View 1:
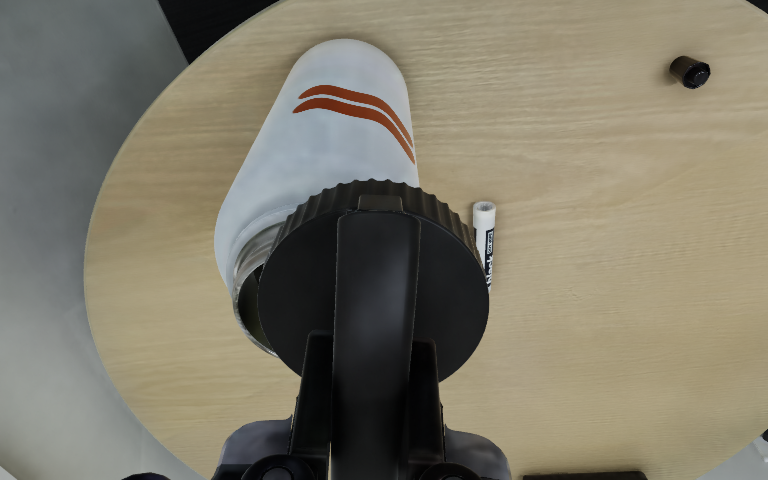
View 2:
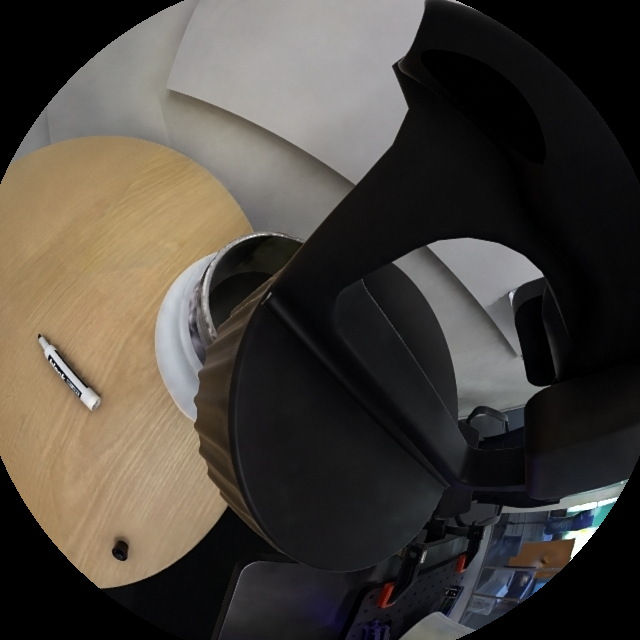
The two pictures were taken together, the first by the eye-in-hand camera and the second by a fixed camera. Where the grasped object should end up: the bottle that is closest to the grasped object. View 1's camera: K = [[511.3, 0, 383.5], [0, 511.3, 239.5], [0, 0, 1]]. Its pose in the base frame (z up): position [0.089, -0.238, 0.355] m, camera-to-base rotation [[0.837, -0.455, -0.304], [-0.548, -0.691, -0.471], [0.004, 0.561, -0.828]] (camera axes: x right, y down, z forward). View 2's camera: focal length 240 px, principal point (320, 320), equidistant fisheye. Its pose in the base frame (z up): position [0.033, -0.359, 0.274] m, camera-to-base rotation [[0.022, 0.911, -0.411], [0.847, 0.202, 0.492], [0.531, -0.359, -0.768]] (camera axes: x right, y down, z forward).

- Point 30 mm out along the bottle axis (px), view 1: (300, 376)
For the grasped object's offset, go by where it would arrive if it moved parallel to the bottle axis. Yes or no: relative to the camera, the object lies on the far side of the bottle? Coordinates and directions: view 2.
No
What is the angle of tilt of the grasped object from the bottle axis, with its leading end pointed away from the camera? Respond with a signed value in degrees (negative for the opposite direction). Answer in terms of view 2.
-4
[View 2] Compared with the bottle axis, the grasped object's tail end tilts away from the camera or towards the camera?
Away
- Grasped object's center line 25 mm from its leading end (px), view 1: (372, 322)
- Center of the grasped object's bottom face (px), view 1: (374, 277)
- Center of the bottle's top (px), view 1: (311, 312)
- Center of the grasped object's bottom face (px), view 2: (334, 408)
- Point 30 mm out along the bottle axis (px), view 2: (355, 246)
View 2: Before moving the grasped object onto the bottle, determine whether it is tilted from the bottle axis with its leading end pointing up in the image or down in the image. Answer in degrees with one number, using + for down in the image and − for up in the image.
-7
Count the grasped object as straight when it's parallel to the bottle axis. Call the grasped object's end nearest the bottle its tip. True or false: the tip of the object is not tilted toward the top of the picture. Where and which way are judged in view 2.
False
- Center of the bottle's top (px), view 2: (294, 301)
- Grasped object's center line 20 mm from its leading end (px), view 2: (403, 405)
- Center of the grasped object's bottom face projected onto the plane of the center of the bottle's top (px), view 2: (315, 410)
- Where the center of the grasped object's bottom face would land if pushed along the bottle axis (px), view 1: (375, 260)
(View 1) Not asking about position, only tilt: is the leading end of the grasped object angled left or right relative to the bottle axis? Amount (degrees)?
2° right
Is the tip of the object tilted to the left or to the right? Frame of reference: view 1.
The tip is tilted to the right.
